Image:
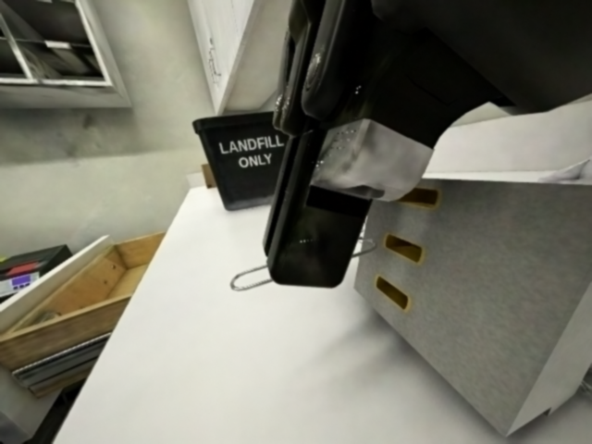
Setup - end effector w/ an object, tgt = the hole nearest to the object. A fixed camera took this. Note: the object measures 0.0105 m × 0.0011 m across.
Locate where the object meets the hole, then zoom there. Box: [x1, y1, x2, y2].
[330, 190, 430, 290]
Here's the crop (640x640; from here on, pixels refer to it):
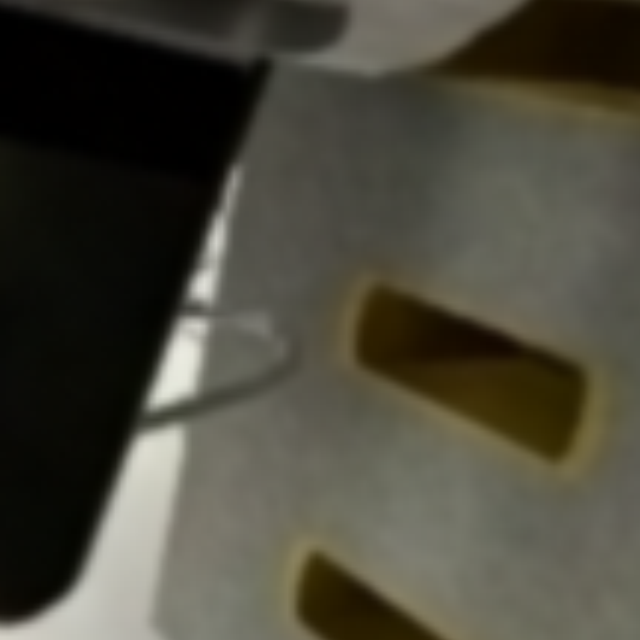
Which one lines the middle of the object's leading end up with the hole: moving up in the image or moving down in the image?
Down
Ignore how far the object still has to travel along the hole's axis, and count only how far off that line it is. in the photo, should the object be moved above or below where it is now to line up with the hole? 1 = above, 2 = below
2
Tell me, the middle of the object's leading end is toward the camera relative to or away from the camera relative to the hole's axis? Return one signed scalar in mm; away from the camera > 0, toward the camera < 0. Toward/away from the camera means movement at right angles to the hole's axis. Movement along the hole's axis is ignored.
-0.5
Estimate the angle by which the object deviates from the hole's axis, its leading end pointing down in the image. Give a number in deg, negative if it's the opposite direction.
-14
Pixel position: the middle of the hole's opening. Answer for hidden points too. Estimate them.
(458, 364)
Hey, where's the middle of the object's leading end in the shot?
(281, 324)
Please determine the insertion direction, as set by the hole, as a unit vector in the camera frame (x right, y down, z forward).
[0.95, 0.01, 0.32]
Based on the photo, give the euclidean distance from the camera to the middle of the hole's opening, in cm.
7.9 cm
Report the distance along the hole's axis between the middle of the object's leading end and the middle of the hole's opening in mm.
12.9 mm
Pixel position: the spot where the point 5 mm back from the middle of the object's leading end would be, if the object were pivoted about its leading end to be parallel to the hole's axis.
(205, 326)
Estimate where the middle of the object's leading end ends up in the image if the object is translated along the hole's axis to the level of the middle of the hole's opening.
(460, 318)
